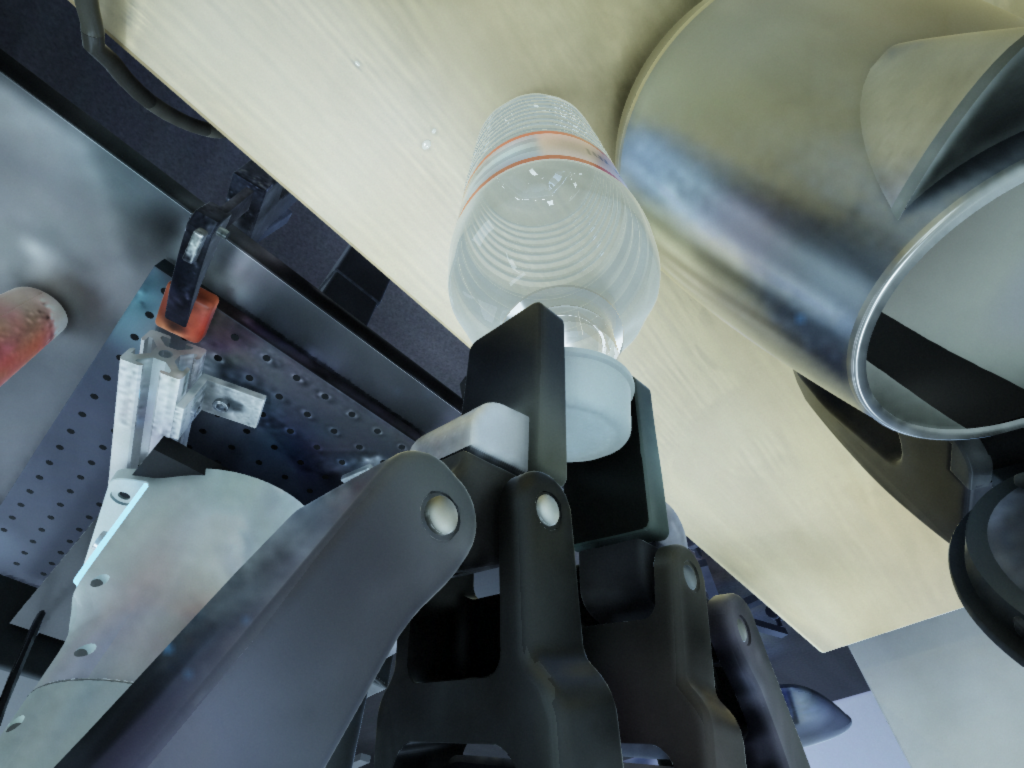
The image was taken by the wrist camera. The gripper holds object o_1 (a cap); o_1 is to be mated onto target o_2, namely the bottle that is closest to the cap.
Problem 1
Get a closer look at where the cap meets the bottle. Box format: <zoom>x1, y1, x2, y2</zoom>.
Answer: <zoom>440, 260, 680, 500</zoom>
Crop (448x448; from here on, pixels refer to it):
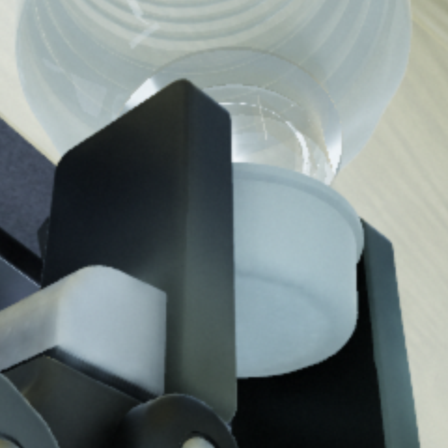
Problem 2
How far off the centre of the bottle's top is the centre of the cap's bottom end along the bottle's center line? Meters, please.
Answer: 0.0053 m
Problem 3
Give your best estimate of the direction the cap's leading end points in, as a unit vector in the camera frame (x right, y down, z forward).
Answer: [0.08, -0.82, 0.56]
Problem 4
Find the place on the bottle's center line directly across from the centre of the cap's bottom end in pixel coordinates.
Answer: [236, 232]
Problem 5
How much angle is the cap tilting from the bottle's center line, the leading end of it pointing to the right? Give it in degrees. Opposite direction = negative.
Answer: 7.9
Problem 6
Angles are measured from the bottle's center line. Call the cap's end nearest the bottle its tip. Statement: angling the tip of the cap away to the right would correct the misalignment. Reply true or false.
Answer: false
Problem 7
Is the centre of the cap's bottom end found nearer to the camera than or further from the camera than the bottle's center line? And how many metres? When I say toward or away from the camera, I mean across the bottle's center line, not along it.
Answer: Further, 0.0008 m
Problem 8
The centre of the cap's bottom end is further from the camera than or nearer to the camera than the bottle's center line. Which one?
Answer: Further
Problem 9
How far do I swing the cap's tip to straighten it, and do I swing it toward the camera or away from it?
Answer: 17.3°, away from the camera
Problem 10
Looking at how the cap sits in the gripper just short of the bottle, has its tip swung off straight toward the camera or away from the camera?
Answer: Its tip has swung 17.3° toward the camera.
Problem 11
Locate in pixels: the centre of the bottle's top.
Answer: [233, 205]
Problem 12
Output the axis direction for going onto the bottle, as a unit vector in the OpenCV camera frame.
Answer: [0.00, -0.61, 0.80]
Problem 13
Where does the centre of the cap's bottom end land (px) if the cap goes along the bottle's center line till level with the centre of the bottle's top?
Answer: [233, 211]
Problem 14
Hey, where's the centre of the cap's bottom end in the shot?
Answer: [237, 237]
